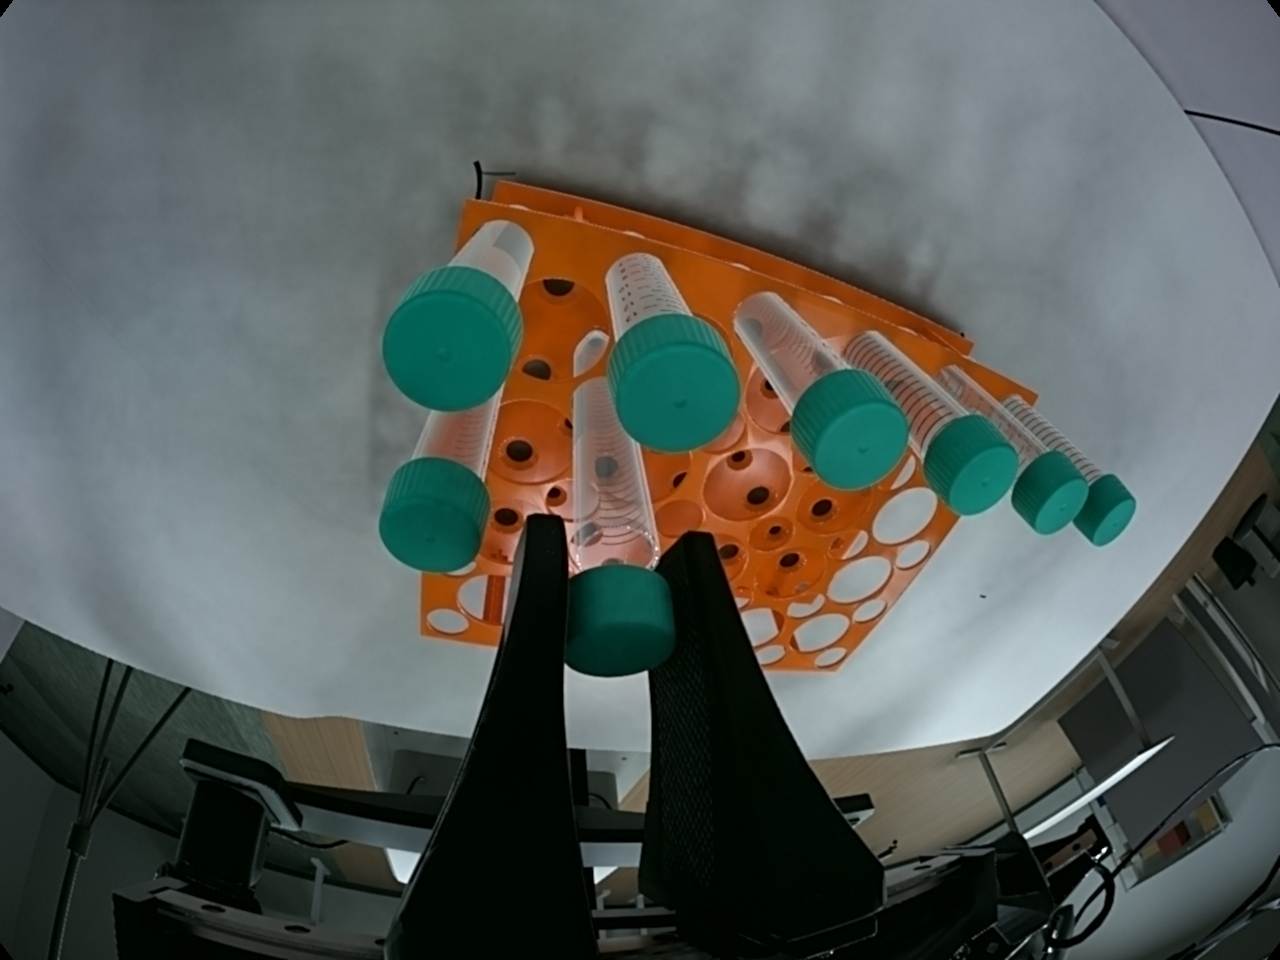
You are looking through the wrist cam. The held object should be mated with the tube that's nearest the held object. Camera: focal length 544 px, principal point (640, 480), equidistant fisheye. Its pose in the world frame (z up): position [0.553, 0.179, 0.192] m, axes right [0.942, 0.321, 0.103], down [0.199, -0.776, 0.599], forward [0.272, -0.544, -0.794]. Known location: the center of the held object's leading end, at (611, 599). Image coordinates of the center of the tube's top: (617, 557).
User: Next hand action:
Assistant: Swing the held object's rear end 6° nearer to the camera, pivoting on its leading end. Shift the held object 2 mm to the right and 2 mm nearer to the camera. Then guide it straight on.
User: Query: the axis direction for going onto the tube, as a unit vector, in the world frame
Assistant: [0.00, 0.00, -1.00]
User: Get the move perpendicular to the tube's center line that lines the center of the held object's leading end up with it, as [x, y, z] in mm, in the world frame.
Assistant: [1.1, 2.2, 0.0]
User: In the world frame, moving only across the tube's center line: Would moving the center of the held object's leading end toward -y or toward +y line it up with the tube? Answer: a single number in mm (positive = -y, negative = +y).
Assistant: -2
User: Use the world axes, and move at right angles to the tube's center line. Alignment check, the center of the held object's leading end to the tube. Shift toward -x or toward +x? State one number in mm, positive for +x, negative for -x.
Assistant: 1
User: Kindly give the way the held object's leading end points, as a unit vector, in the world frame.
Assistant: [-0.06, 0.08, -0.99]
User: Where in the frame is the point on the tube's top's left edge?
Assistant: (574, 560)
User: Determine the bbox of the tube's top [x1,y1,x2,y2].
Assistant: [574, 524, 660, 585]
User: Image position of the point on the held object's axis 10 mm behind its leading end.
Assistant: (617, 646)
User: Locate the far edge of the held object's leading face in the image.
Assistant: (615, 630)
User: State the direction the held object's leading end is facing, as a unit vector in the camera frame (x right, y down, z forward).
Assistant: [-0.13, -0.67, 0.73]
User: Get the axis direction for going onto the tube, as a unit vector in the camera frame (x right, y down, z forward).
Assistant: [-0.10, -0.60, 0.79]
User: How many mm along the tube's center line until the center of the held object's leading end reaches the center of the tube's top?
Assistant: 9 mm
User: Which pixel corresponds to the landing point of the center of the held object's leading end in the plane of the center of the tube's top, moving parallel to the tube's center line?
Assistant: (608, 563)
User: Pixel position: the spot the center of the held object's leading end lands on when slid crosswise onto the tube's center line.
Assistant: (621, 592)
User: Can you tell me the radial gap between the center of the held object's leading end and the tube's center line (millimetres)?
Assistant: 2 mm
